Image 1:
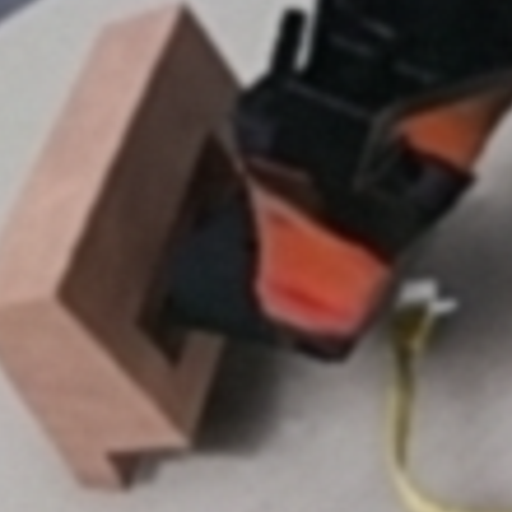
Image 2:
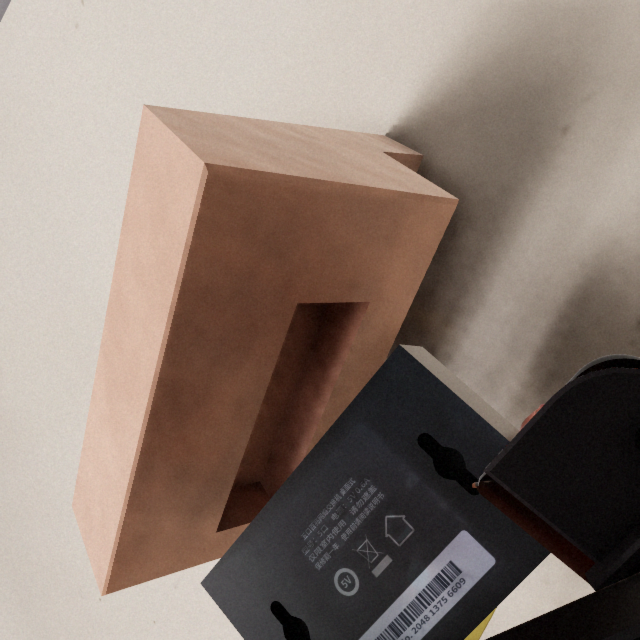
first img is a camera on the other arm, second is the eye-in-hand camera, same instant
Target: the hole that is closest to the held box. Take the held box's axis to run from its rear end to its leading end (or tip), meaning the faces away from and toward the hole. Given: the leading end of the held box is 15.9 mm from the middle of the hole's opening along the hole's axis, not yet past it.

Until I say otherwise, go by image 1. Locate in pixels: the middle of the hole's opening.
[193, 243]
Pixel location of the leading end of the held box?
[234, 228]
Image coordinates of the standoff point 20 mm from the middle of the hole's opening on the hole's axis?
[248, 232]
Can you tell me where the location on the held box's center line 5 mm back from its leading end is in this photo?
[249, 231]
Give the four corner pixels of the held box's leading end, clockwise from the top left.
[168, 255], [288, 144], [289, 206], [174, 325]
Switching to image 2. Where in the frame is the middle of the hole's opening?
[287, 425]
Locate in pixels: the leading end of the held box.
[312, 463]
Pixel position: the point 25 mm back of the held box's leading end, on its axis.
[381, 535]
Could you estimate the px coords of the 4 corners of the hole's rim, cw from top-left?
[297, 303], [370, 301], [280, 514], [215, 532]
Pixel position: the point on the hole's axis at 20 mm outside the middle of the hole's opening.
[324, 476]
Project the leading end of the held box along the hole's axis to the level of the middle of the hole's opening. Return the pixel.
[283, 423]
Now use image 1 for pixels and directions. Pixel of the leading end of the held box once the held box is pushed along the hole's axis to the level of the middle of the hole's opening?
[191, 236]
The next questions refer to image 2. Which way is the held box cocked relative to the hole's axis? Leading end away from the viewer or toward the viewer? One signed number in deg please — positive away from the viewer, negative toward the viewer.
-19
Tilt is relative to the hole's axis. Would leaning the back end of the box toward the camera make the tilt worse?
No
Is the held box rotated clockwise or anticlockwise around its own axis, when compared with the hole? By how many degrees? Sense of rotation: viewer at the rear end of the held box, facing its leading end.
22° clockwise
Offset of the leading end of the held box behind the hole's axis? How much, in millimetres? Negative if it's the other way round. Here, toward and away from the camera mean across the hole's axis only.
-2.1
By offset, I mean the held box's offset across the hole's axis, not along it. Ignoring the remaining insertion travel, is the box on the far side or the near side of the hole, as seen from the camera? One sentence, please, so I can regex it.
It is on the near side.
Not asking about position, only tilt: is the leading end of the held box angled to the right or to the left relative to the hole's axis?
Left
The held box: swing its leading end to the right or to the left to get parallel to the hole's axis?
Right
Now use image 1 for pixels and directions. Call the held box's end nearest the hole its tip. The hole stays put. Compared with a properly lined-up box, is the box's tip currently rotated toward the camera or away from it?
The tip is rotated 6° toward the camera.
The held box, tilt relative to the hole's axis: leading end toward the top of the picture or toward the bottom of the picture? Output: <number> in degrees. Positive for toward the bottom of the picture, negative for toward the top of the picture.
-19
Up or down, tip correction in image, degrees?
Down 19°
